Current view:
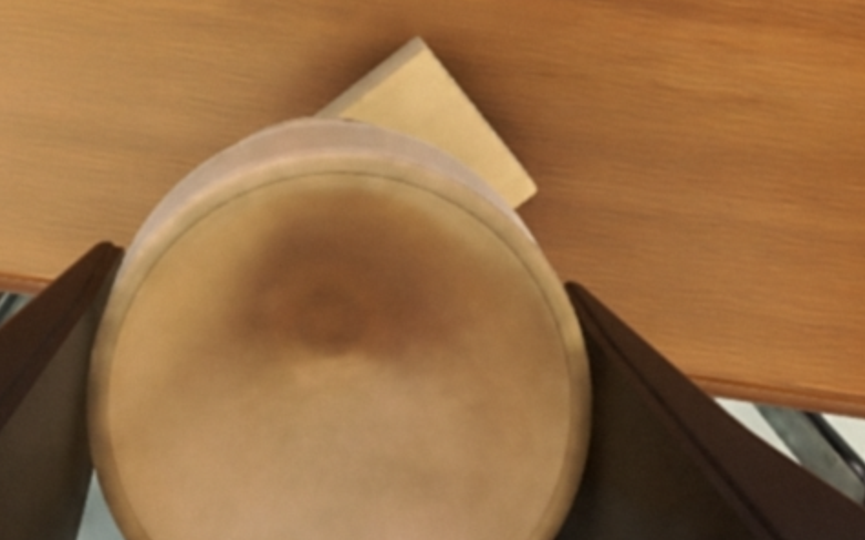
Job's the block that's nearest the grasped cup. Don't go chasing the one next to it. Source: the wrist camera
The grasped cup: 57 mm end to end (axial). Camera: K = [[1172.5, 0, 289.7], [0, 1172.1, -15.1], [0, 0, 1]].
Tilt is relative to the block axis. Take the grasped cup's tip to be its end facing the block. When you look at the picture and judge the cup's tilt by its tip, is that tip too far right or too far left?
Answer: The tip is too far left.

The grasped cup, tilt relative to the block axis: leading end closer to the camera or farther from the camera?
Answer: farther

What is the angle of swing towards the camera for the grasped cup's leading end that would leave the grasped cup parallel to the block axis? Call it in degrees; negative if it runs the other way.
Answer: 4.9
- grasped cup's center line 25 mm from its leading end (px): (328, 312)
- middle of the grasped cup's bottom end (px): (323, 263)
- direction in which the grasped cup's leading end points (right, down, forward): [0.00, 0.00, 1.00]

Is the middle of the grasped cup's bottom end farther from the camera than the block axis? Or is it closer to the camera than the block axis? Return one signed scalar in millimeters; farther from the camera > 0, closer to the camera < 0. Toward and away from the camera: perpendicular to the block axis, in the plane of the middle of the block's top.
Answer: 5.5

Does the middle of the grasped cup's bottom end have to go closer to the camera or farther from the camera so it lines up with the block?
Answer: closer
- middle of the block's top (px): (408, 177)
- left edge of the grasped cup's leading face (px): (176, 286)
